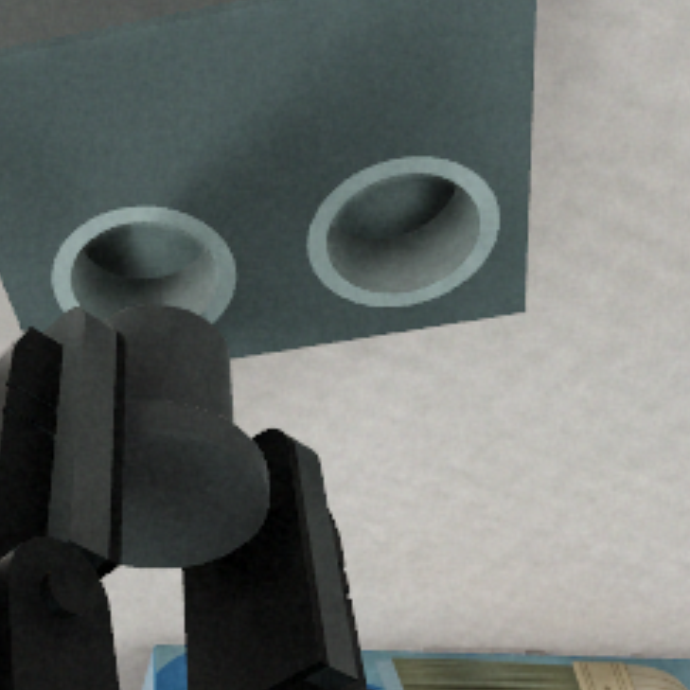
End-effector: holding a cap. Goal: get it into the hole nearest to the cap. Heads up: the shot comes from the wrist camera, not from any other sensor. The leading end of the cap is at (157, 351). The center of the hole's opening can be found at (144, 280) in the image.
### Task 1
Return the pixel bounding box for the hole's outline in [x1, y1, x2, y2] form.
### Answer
[70, 222, 217, 334]
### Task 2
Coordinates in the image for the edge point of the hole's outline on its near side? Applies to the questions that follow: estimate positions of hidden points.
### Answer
(142, 221)
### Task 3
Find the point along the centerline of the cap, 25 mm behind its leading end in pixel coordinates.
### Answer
(151, 492)
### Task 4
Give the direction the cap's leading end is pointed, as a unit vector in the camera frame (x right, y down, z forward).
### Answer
[0.03, -0.71, 0.70]
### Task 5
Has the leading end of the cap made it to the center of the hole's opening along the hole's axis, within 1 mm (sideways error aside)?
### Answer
No
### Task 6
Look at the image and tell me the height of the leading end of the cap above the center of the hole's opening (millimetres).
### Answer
18.0 mm
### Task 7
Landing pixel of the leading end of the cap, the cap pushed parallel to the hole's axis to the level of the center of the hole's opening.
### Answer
(155, 272)
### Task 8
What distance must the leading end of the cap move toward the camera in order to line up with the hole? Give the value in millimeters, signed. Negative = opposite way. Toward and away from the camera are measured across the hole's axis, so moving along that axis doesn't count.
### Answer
-1.6
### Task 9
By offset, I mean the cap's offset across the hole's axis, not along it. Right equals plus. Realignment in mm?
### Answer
-1.8 mm
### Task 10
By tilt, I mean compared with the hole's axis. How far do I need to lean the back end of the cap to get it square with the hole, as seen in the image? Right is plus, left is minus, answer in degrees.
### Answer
3°
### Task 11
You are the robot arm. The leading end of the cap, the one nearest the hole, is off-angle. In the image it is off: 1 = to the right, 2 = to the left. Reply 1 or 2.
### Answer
1
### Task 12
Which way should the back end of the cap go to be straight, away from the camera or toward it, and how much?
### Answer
Toward the camera, 2 degrees.
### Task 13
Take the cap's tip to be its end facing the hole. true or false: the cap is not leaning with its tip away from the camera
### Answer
true
